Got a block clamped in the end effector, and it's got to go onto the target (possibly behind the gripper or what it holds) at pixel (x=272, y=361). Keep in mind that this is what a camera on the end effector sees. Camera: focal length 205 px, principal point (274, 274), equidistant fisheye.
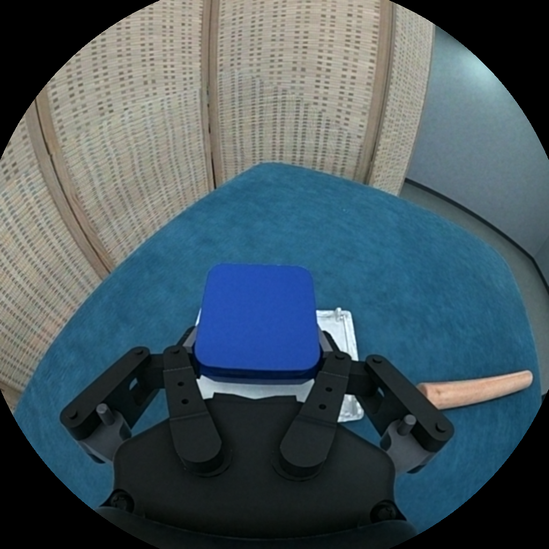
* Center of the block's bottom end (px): (259, 342)
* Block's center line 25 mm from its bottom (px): (258, 332)
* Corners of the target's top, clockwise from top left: (198, 303), (350, 310), (365, 418), (174, 410)
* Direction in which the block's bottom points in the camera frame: [-0.06, 0.58, 0.81]
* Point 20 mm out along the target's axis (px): (273, 353)

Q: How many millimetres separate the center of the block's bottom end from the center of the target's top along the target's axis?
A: Hard to tell from this far: roughly 1 to 18 mm. A closer look would settle it.
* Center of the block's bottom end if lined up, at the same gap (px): (273, 355)

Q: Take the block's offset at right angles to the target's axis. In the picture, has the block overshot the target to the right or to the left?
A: It has overshot to the left.

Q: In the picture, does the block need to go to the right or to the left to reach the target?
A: It needs to go to the right.

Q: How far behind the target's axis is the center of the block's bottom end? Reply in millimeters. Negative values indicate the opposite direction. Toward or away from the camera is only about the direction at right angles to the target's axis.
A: 10.2

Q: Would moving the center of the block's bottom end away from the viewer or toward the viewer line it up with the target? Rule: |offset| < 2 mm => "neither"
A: Toward

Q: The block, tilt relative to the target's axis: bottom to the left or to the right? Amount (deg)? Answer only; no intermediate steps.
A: 1° left

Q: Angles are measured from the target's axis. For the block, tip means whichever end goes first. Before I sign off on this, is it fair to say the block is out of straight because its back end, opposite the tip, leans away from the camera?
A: No

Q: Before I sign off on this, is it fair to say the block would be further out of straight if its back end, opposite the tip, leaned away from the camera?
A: No

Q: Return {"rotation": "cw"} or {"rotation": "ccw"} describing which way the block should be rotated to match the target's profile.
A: {"rotation": "cw"}
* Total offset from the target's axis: 14.5 mm
